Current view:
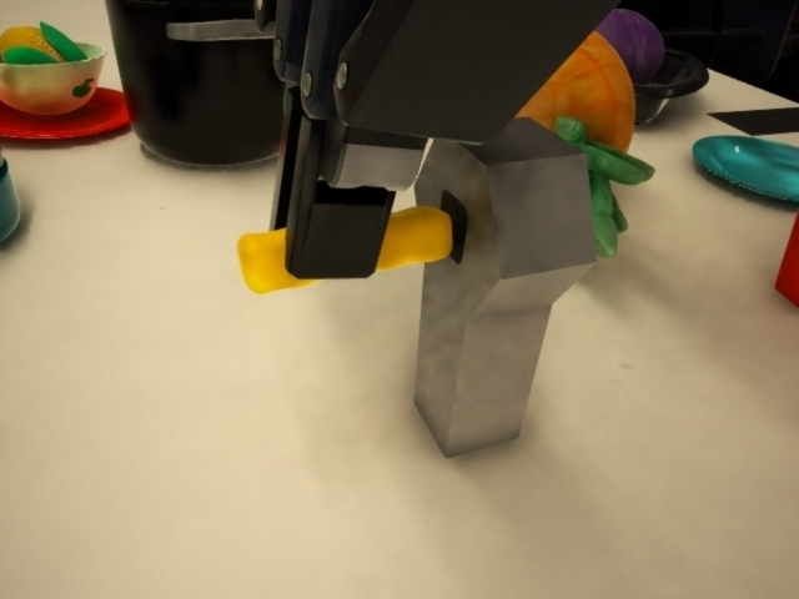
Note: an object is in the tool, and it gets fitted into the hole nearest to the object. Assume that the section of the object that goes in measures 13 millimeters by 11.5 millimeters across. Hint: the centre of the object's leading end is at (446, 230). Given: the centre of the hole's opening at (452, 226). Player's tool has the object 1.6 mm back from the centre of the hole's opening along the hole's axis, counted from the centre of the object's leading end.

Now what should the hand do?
Roll the object 17 degrees clockwise, as seen from its tail end. Then guide it straight in.
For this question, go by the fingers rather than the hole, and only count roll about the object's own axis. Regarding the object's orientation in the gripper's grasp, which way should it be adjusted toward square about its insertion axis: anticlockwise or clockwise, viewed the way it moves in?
Clockwise
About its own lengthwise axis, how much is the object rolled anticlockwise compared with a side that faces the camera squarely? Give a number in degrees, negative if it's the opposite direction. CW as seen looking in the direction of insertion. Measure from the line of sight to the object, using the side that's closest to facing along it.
-15
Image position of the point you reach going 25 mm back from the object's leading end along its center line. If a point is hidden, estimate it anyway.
(354, 246)
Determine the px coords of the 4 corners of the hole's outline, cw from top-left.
(442, 184), (469, 210), (461, 269), (436, 240)
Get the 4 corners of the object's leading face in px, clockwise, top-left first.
(437, 206), (454, 212), (456, 254), (439, 246)
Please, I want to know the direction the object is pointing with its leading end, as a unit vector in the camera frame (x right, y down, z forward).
[0.93, -0.20, 0.32]
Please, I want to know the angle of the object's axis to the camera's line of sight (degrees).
66
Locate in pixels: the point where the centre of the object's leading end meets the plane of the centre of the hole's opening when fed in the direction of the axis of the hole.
(452, 229)
